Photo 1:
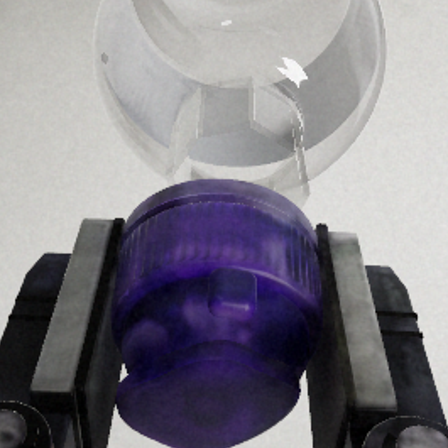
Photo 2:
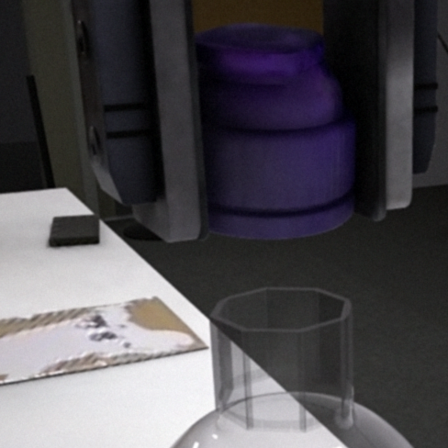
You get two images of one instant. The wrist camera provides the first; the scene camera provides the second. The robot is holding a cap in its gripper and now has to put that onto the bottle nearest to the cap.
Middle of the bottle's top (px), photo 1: (238, 186)
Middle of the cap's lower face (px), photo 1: (218, 253)
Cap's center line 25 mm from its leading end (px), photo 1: (213, 388)
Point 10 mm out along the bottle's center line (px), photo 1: (238, 218)
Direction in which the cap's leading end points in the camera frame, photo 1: [0.03, -0.70, 0.72]
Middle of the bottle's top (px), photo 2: (281, 307)
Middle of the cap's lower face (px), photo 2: (262, 205)
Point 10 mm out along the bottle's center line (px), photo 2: (279, 255)
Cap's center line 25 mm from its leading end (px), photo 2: (263, 57)
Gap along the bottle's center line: 19.5 mm
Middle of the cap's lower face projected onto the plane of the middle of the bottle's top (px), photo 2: (266, 310)
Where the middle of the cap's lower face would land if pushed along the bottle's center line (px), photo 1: (221, 186)
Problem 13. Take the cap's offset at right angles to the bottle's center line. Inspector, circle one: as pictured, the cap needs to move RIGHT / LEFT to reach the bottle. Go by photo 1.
Right
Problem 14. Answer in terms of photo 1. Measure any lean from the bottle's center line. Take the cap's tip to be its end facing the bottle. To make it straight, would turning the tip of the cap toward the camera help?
No
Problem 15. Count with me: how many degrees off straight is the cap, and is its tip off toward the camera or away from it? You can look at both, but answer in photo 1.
8 degrees, toward the camera.
